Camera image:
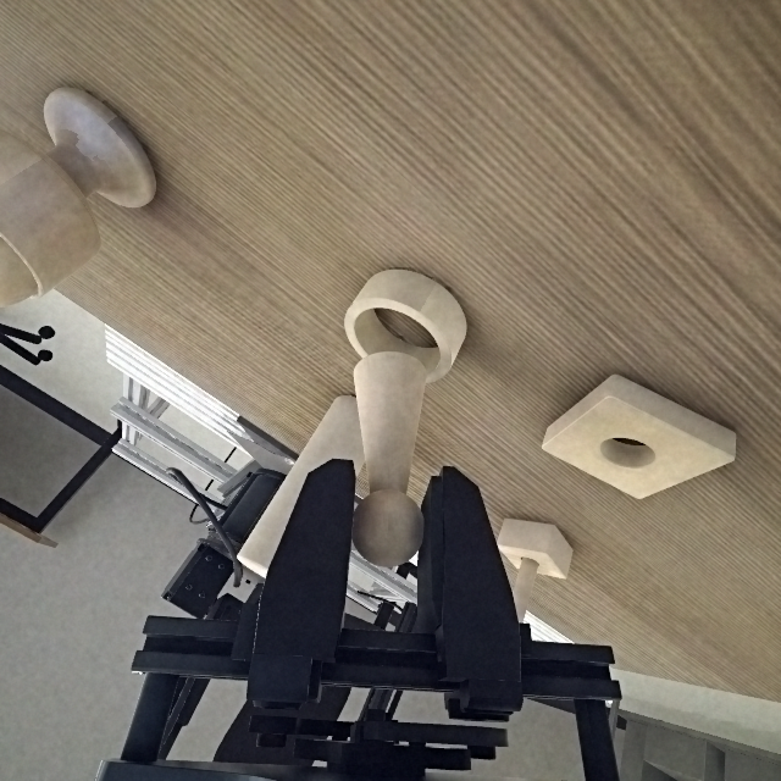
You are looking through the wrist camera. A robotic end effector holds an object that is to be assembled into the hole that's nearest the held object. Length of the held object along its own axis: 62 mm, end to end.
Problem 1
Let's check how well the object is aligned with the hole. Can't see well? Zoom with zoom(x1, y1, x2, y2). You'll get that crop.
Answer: zoom(150, 260, 500, 610)
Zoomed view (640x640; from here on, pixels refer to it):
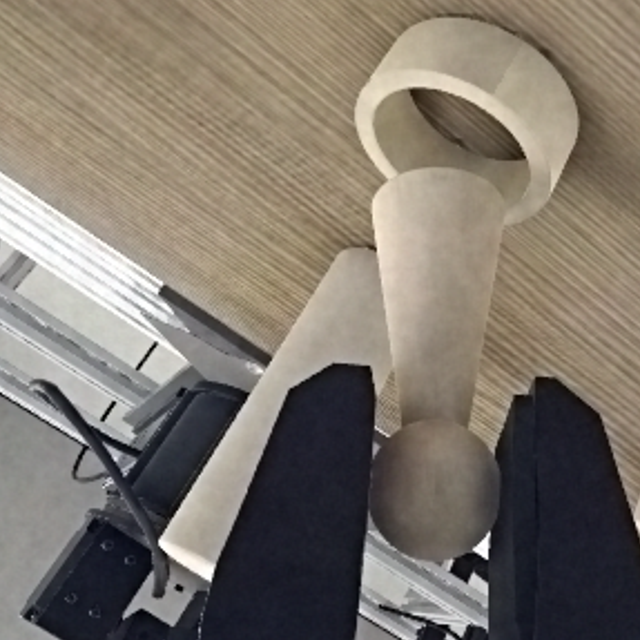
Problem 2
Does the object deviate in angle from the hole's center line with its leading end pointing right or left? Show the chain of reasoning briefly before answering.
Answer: Leading end at (438, 209)
50 mm back along its center line: (434, 475)
If it were straight, that would be at (301, 450)
The difference has a component of 124.7 px right
At about 6.68 px/mm, that's 124.7 / 6.68 = 18.7 mm
Its rear end leans asin(18.7 / 50) = 22° that way, so its leading end points left
Answer: left
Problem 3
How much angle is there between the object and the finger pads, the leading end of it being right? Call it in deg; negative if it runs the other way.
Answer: -2
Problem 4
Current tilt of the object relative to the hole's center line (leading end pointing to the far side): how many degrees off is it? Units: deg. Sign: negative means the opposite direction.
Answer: 10
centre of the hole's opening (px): (449, 155)
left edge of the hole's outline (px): (374, 111)
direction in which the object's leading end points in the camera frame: [0.01, -0.80, 0.60]
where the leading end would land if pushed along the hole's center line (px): (467, 159)
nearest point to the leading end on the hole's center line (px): (420, 204)
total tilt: 24°
